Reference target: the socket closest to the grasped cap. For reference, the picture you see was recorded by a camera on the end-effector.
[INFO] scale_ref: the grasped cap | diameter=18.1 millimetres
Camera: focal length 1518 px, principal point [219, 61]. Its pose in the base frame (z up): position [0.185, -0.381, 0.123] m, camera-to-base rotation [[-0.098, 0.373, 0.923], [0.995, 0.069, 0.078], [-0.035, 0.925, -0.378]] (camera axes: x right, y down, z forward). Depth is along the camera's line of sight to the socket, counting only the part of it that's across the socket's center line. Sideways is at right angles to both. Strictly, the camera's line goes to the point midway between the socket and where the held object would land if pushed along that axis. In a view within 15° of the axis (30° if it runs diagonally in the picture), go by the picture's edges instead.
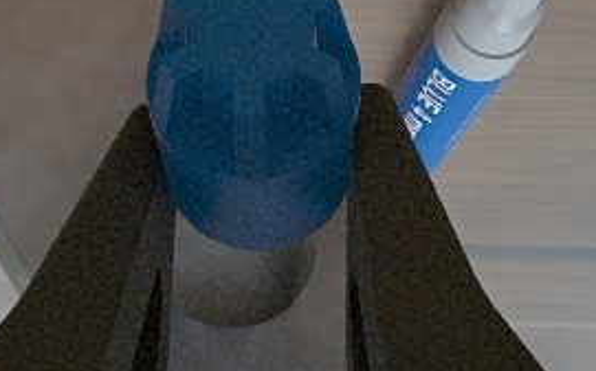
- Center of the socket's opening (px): [230, 241]
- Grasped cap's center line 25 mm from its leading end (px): [251, 48]
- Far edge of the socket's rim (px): [260, 165]
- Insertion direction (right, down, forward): [-0.10, 0.37, 0.92]

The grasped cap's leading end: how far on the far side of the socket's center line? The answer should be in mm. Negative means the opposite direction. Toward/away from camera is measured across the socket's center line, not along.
0

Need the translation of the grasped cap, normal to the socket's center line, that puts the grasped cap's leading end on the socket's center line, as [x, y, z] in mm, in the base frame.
[0.0, 0.3, 0.2]
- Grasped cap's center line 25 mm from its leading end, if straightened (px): [295, 67]

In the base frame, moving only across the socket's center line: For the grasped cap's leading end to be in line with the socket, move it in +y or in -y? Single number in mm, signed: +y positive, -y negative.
0

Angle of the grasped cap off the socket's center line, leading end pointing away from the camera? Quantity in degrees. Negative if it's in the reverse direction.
-1
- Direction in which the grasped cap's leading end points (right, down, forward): [0.05, 0.43, 0.90]
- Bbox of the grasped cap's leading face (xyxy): [165, 79, 351, 252]
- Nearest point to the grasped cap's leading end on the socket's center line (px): [260, 165]
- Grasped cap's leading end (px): [258, 163]

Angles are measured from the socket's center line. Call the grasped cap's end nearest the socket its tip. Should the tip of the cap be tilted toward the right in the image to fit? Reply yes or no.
no

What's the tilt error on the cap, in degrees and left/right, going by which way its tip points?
9° right
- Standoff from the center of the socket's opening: 28 mm

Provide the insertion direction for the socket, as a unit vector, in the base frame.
[1.00, 0.00, 0.00]
